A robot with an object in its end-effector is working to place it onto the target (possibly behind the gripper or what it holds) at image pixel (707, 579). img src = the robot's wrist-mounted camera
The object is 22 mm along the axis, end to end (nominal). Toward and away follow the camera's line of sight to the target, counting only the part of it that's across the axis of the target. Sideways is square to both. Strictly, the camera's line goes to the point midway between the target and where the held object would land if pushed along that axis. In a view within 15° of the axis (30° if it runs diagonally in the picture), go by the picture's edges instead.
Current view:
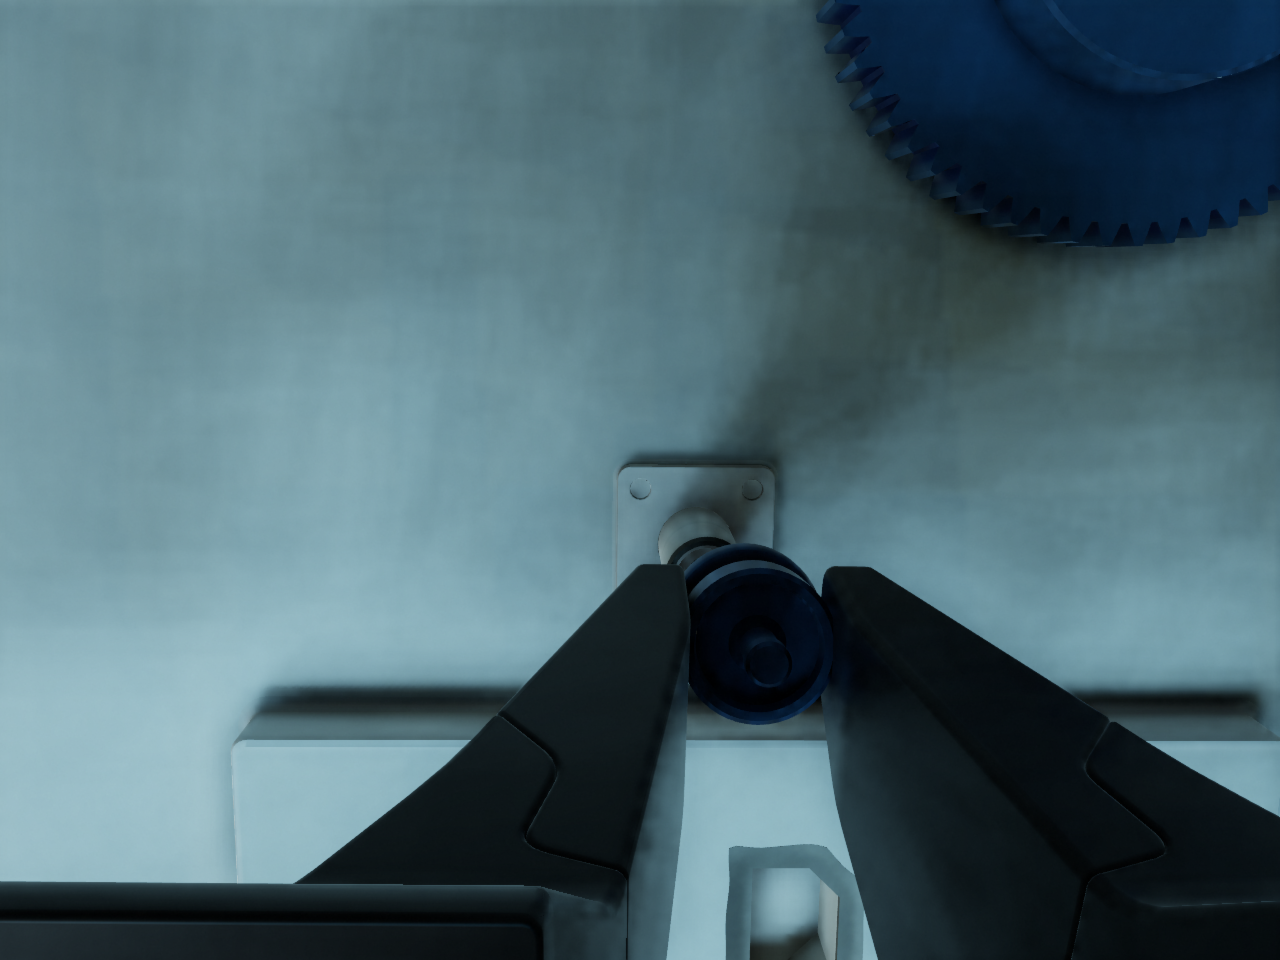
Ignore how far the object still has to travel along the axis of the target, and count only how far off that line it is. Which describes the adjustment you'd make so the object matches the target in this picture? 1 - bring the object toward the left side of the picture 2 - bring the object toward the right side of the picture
1
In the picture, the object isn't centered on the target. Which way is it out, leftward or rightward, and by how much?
Rightward, 2 mm
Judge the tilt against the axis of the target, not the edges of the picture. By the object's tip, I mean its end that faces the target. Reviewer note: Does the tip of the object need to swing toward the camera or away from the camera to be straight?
The tip needs to swing 7° toward the camera.
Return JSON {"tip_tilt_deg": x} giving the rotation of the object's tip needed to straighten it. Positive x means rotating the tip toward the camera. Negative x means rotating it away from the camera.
{"tip_tilt_deg": 7}
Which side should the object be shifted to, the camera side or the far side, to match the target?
The camera side, 4 mm.
